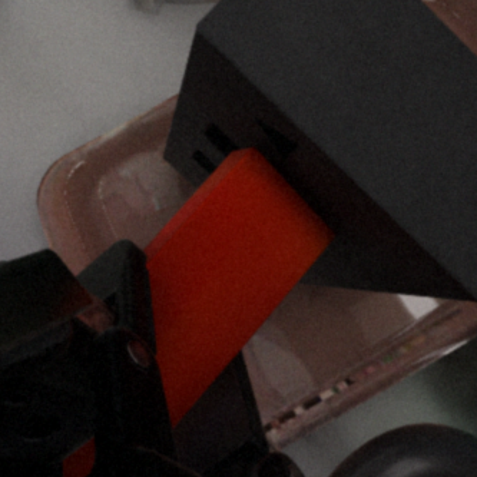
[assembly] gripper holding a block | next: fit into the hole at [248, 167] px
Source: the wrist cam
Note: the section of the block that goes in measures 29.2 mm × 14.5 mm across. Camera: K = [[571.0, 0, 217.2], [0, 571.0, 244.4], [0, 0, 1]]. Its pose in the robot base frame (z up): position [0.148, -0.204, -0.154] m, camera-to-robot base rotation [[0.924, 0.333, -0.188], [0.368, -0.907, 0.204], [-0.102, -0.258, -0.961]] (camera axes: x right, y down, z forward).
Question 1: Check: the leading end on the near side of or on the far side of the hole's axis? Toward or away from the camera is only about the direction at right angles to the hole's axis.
near side
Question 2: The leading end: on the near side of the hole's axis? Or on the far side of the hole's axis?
near side
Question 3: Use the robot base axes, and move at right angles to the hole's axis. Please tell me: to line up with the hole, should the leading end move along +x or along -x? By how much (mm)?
13 mm -x
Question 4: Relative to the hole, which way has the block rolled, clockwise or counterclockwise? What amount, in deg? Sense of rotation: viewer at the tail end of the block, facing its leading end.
12.4 degrees clockwise
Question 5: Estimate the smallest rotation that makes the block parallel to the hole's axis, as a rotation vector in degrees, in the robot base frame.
[0, 0, -1]
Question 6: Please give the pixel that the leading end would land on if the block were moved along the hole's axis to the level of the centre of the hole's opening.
(291, 184)
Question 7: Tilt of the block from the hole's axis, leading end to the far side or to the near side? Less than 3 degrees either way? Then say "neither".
neither
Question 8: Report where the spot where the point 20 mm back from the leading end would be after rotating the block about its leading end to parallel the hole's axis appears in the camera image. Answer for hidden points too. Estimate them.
(228, 254)
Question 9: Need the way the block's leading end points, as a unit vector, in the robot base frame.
[0.33, 0.94, 0.00]
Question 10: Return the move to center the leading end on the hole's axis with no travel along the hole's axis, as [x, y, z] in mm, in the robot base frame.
[-13.2, 4.9, -11.6]
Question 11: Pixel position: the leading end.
(284, 191)
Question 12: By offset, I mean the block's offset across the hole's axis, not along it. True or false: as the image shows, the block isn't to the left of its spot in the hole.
True
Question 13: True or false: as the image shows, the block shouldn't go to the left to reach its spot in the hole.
False
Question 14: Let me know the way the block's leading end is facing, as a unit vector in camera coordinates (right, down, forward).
[0.65, -0.74, 0.13]
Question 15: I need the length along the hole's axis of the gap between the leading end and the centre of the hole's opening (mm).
2
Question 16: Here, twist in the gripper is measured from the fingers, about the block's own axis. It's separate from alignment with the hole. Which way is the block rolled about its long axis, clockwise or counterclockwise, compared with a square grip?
counterclockwise
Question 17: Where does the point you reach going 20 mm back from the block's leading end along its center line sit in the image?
(229, 254)
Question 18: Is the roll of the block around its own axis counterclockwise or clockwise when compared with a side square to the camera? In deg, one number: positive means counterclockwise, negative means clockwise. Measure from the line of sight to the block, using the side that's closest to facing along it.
-18.8
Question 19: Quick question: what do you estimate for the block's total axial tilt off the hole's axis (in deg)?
1.0
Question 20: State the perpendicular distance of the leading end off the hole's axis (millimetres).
18
